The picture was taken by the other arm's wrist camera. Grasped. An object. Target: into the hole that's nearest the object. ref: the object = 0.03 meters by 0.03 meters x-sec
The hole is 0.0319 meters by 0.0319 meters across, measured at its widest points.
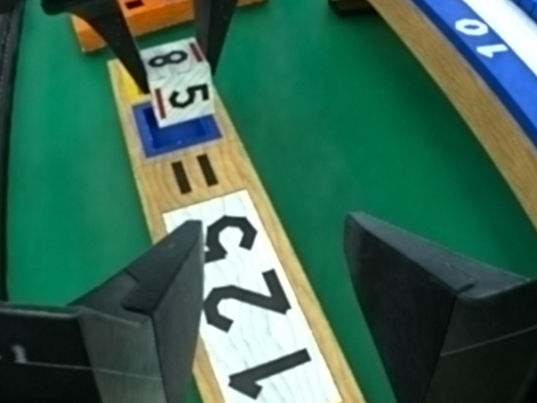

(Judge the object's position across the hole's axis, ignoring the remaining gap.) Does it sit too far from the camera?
No.
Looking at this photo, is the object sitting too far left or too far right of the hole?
It's sitting too far right.
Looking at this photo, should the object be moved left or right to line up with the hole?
It should be moved left.
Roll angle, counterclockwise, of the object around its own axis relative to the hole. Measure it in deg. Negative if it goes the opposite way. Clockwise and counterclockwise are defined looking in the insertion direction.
-1
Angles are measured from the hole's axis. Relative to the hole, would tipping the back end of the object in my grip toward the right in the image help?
Yes
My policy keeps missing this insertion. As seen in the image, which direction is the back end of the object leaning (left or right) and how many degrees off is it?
Left, 2 degrees
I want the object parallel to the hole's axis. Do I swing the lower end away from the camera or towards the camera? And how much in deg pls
away, 5 deg
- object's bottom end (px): (181, 103)
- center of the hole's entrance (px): (174, 120)
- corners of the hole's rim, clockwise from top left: (142, 109), (193, 96), (210, 133), (153, 148)
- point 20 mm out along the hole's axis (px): (170, 95)
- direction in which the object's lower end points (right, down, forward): [0.07, 0.70, 0.71]
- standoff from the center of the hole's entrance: 15.5 mm
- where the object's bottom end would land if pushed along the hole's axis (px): (183, 122)
